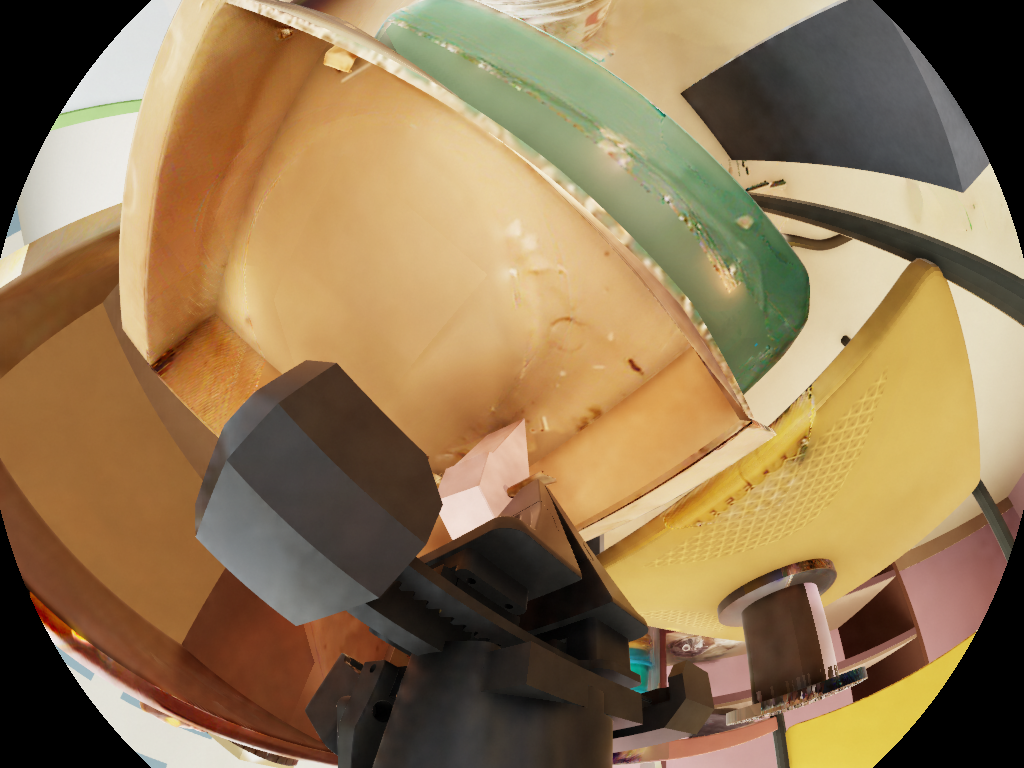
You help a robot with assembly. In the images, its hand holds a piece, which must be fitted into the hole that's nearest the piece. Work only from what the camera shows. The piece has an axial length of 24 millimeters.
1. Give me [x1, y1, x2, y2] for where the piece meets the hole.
[470, 450, 570, 550]
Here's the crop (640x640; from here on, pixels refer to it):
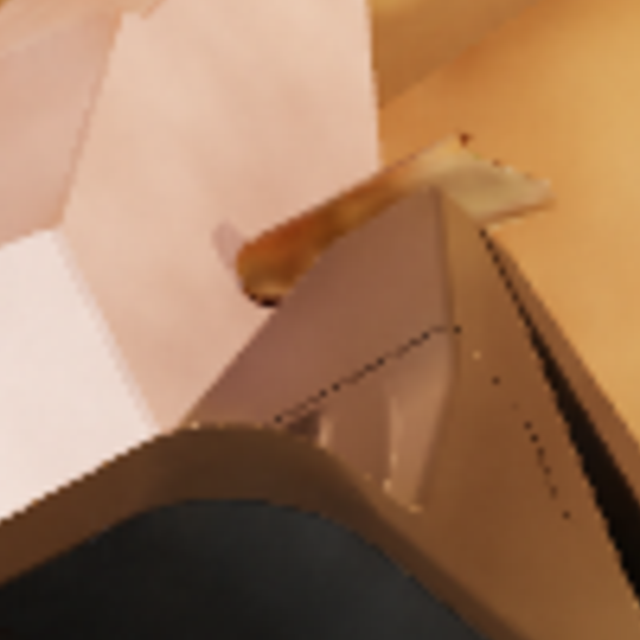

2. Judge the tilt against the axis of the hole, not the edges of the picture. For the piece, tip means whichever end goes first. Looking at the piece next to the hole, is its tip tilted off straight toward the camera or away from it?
Its tip is tilted off toward the camera.

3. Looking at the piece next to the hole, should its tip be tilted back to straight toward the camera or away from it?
Its tip should be tilted back away from the camera.

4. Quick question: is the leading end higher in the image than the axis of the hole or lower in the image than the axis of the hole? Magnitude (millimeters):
0.0 mm

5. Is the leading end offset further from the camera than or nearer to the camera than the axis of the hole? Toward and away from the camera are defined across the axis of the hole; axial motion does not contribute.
nearer

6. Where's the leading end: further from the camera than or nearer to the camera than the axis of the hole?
nearer

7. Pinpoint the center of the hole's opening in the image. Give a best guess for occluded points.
(248, 269)

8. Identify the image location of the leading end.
(241, 272)

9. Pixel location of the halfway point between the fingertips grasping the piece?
(429, 239)

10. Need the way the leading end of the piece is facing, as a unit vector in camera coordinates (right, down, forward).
[-0.89, 0.39, 0.24]

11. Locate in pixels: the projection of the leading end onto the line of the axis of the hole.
(260, 265)

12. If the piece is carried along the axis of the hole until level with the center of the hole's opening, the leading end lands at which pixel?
(229, 276)

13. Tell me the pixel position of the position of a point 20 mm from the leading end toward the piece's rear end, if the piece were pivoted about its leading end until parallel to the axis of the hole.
(471, 191)
